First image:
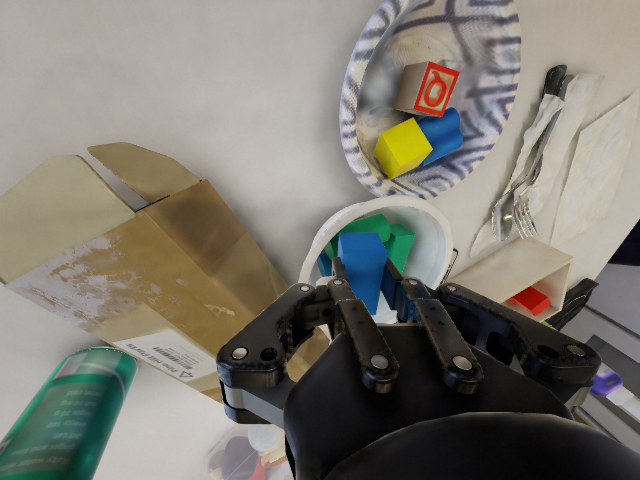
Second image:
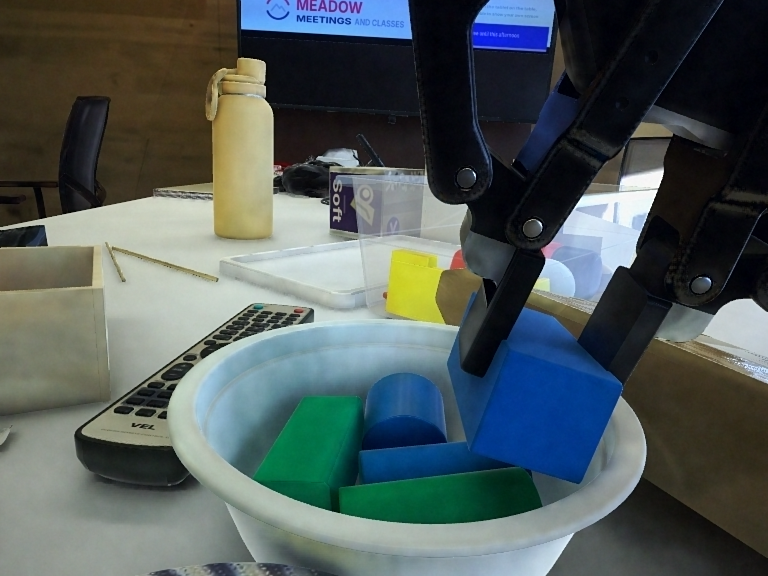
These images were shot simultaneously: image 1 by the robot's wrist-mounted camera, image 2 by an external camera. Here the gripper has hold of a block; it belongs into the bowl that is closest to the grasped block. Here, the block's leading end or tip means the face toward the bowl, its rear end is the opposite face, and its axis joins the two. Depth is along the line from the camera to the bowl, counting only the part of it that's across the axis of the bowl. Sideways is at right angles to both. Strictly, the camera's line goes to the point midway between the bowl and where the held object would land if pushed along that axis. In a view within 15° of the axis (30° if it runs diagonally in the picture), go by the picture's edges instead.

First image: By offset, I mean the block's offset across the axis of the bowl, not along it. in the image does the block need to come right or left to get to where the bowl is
right
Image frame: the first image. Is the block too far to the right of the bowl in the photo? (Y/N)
N
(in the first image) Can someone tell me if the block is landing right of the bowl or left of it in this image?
It's landing left of it.
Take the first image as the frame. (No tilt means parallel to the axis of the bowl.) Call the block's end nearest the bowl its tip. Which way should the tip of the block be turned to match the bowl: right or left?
Left
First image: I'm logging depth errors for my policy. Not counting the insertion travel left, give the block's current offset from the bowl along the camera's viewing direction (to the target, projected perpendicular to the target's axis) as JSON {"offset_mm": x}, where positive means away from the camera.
{"offset_mm": -35.3}
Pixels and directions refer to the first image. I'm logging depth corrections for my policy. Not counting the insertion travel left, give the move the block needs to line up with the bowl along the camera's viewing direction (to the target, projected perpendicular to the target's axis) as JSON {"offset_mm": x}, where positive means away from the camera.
{"offset_mm": 35.3}
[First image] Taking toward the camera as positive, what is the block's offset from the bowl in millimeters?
35.3 mm
